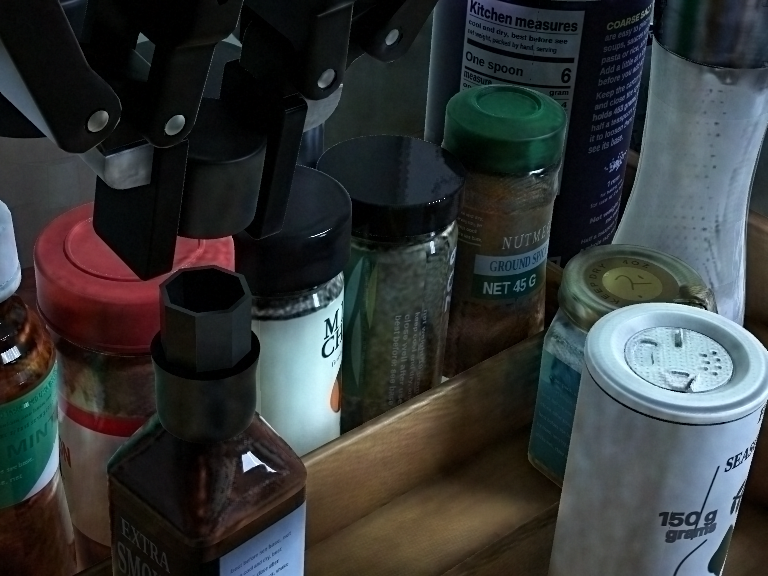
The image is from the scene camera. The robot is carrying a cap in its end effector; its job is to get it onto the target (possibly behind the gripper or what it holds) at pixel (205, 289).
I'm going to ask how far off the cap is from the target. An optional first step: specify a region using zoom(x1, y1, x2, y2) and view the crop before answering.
zoom(60, 50, 350, 340)
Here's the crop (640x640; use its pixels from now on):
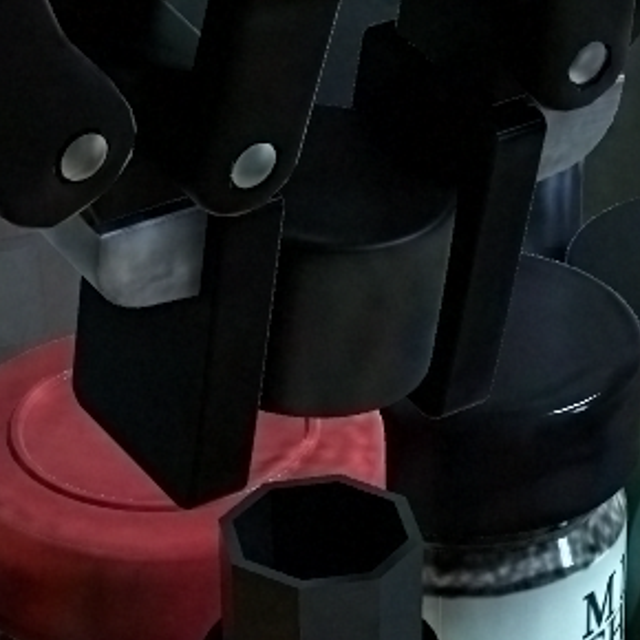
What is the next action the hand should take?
Swing the cap's back end 5.4° left and 4.3° farther from the camera, pivoting on its leading end. Shift the cap 1.4 mm right and 1.2 mm closer to the camera. Then push it straight on.
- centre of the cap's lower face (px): (303, 341)
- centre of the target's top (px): (320, 529)
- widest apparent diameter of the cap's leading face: 260 px
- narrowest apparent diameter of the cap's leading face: 147 px
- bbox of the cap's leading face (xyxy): [173, 269, 432, 418]
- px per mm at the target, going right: 9.6
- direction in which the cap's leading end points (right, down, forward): [-0.16, 0.78, 0.60]
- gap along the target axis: 22.1 mm
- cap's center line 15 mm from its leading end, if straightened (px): (301, 210)
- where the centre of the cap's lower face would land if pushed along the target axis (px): (306, 522)
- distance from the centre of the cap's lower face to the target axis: 1.9 mm
